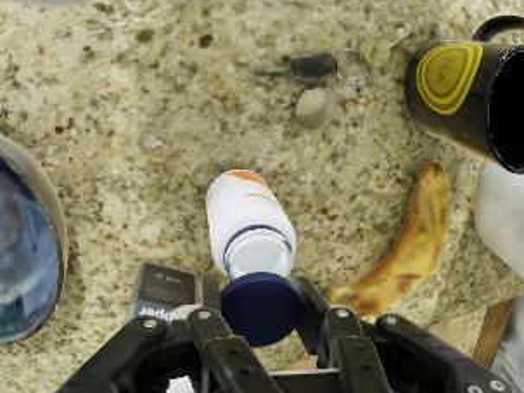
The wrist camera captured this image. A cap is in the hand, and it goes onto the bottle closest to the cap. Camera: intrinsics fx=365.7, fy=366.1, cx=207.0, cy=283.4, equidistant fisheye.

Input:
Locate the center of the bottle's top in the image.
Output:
(261, 266)
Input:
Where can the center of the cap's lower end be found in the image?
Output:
(257, 307)
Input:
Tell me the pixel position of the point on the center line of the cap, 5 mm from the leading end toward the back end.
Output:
(259, 314)
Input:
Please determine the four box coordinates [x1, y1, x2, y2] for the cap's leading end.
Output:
[214, 271, 299, 338]
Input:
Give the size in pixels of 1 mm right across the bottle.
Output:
1.9
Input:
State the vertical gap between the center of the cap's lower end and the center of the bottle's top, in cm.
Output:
3.52
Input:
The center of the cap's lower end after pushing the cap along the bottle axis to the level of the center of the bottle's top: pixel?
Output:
(247, 266)
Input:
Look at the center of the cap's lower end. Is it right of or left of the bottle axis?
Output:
left
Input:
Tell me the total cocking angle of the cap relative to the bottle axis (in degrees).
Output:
1
